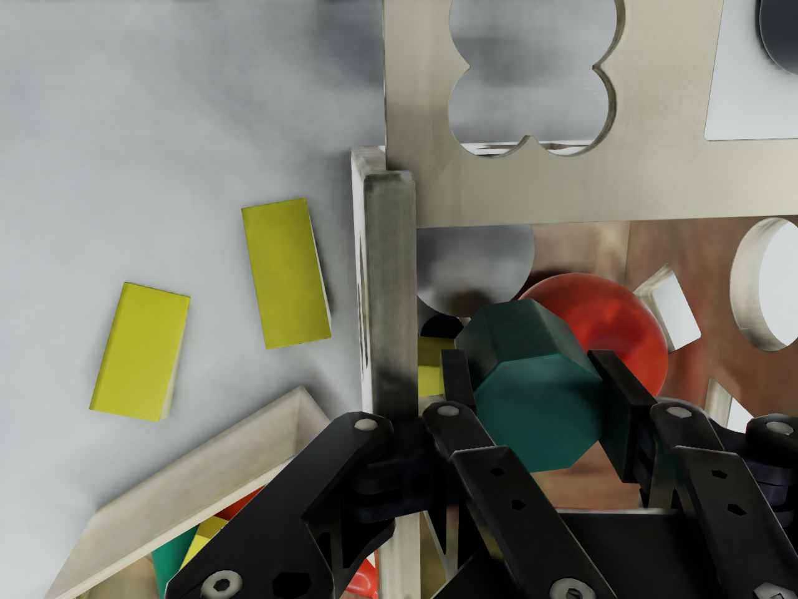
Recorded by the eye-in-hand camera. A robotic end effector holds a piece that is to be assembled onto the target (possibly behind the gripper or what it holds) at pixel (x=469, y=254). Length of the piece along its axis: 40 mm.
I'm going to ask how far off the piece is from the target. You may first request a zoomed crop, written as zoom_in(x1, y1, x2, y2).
zoom_in(290, 110, 740, 560)
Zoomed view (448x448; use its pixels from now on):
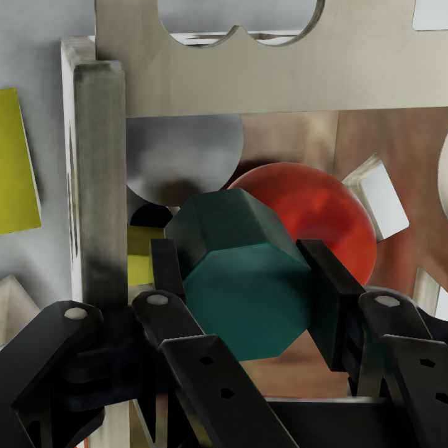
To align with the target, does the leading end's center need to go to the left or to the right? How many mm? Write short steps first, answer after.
Leading end at (221, 240), target at (179, 144)
Gap along the axis ≈ 31.5 mm
Pushed straight on, it lands at (198, 209)
Its miss has a component of 21.9 px to the right
Scale that way ≈ 2.52 px/mm
Offset = 21.9 / 2.52 = 8.7 mm
Answer: Left, 8.7 mm
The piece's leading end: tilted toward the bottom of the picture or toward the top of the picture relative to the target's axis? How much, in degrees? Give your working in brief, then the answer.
Leading end at (221, 240)
30 mm back along its center line: (237, 286)
If it were straight, that would be at (251, 280)
The difference has a component of 5.4 px toward the bottom of the picture
At about 3.09 px/mm, that's 5.4 / 3.09 = 1.7 mm
Its tail end leans asin(1.7 / 30) = 3° that way, so its leading end points toward the top of the picture
Answer: Up, 3 deg
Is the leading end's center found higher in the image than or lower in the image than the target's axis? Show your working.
Leading end at (221, 240), target at (179, 144)
Gap along the axis ≈ 31.5 mm
Pushed straight on, it lands at (198, 209)
Its miss has a component of 65.5 px toward the bottom of the picture
Scale that way ≈ 2.46 px/mm
Offset = 65.5 / 2.46 = 26.6 mm
Answer: Lower
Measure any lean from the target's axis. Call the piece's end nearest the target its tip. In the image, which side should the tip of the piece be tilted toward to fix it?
Left
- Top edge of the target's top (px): (181, 76)
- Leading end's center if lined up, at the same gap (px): (200, 166)
